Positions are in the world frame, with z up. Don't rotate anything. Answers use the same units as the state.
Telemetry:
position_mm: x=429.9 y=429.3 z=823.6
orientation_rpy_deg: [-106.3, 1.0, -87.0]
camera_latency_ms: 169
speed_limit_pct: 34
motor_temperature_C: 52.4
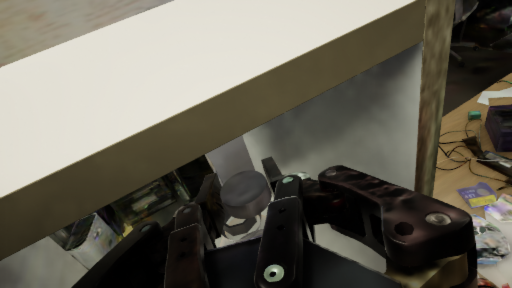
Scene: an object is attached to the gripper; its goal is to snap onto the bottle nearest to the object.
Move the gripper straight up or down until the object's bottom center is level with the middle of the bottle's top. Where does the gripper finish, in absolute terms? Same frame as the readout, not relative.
x=429.9 y=429.3 z=817.5

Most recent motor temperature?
52.4 C

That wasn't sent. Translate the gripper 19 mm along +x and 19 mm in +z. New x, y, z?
x=448.9 y=429.3 z=842.6
